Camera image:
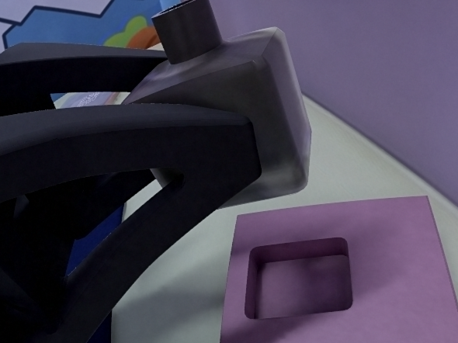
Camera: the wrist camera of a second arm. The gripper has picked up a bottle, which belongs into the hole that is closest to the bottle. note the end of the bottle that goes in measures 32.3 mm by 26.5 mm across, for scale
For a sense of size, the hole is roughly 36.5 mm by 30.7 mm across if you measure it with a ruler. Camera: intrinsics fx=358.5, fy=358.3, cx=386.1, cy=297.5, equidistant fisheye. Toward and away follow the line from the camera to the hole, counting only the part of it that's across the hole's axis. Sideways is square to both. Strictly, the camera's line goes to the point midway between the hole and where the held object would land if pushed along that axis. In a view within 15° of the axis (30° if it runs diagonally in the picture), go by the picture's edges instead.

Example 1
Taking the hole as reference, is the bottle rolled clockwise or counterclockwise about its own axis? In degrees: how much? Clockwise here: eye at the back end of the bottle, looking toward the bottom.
1° clockwise
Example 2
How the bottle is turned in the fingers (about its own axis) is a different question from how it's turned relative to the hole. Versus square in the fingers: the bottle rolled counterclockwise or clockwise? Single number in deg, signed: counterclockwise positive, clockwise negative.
-12
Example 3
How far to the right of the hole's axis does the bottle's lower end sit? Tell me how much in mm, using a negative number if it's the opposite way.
-4.1
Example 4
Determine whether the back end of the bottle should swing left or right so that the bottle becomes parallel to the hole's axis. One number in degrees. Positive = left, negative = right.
-4
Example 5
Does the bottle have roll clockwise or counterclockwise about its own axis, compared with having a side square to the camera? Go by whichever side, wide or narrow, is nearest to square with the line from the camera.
clockwise
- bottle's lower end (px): (247, 170)
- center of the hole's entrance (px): (297, 275)
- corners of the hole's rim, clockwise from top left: (250, 247), (347, 236), (353, 309), (243, 320)
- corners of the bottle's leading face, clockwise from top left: (203, 153), (313, 129), (309, 195), (178, 221)
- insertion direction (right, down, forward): [-0.02, 0.52, 0.86]
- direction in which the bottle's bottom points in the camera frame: [0.06, 0.50, 0.86]
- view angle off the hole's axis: 37°
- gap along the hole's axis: 46.5 mm
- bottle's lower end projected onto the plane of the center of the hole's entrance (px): (285, 278)
